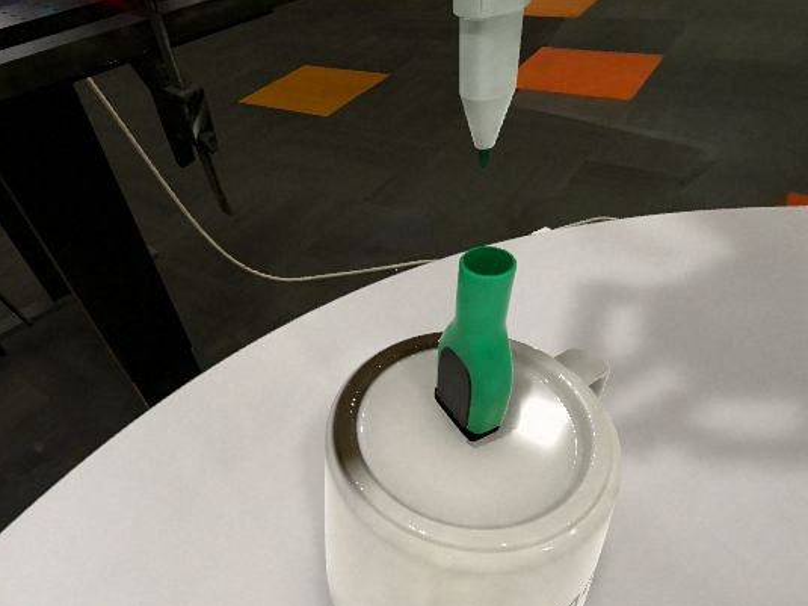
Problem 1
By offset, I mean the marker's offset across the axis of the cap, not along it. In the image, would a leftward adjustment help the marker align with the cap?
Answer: No

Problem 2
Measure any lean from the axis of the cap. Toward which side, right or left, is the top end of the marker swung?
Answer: left

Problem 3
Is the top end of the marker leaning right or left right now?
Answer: Left

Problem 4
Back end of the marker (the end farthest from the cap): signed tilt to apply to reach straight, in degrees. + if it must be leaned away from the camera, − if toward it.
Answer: 4°

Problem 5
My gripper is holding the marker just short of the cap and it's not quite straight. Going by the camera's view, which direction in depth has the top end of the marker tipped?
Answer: Toward the camera

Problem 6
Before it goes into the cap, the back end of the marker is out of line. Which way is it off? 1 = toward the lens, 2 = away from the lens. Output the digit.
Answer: 1

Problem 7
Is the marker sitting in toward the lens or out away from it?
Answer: out

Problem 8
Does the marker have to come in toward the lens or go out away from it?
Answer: in
